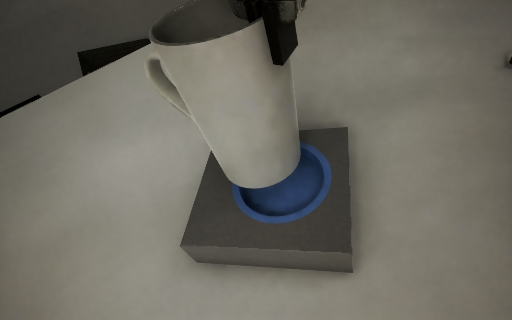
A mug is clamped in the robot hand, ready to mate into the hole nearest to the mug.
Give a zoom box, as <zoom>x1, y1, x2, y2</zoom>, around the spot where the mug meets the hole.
<zoom>120, 0, 410, 290</zoom>
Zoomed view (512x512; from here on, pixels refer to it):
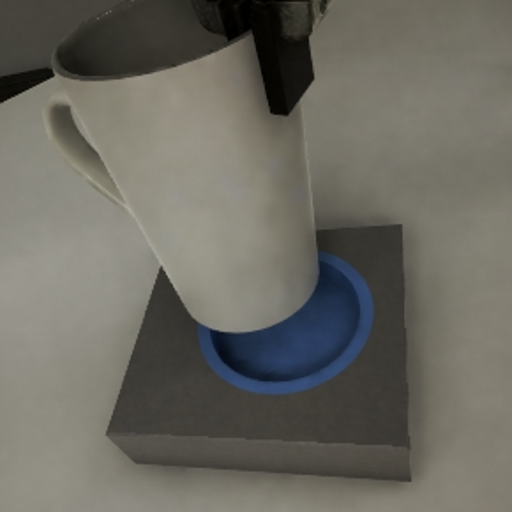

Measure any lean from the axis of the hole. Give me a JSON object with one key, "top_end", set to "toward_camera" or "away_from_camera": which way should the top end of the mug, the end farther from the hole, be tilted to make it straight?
{"top_end": "toward_camera"}

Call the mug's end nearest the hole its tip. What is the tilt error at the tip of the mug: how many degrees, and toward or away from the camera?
4° toward the camera

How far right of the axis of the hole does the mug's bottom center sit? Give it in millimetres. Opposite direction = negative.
-9.4

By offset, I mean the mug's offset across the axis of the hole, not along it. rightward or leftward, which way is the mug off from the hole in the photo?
leftward

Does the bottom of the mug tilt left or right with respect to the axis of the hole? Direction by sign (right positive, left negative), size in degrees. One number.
-3

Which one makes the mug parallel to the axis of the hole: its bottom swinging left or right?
Right

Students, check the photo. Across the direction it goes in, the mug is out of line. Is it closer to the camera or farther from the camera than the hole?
Farther

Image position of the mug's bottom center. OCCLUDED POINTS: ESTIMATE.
(249, 279)

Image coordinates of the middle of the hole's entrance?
(282, 314)

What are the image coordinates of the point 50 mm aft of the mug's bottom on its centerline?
(224, 200)

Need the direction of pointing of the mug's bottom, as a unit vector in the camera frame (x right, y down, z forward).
[0.23, 0.69, 0.68]

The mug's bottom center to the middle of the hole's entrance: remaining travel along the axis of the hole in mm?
13.0 mm

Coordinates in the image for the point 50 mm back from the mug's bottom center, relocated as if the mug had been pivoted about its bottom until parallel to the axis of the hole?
(221, 207)

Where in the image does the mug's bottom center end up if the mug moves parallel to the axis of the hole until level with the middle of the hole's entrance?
(255, 295)
